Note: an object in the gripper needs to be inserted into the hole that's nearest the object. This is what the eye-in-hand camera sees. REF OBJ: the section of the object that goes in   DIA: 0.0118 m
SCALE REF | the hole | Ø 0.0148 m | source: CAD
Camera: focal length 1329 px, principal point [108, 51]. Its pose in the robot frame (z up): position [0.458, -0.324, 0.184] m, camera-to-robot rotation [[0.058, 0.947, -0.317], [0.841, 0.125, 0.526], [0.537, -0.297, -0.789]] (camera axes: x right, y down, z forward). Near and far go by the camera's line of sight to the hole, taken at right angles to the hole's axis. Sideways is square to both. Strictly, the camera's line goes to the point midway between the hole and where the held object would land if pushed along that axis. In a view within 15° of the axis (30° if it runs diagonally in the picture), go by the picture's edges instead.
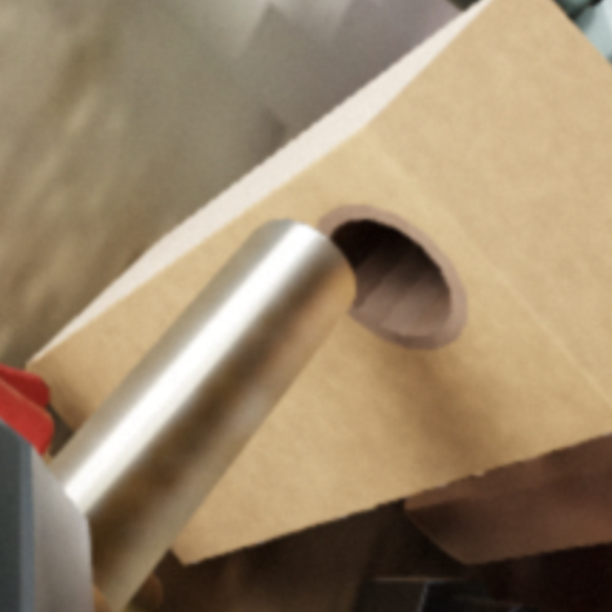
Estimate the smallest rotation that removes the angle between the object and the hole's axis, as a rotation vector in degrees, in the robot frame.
[1, 1, -3]
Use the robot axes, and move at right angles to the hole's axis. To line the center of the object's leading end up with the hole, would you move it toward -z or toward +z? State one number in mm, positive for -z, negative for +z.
2.0
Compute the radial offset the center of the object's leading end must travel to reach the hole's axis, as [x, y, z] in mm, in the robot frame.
[6.7, 5.1, -2.0]
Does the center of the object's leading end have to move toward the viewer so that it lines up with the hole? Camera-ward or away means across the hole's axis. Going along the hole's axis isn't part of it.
No
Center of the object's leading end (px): [304, 264]
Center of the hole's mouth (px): [387, 278]
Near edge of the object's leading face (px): [329, 235]
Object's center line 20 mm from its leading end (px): [194, 398]
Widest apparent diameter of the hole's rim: 148 px
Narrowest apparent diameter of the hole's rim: 90 px
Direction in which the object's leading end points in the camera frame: [0.59, -0.50, 0.63]
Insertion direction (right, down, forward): [0.63, -0.48, 0.61]
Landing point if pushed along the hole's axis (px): [356, 209]
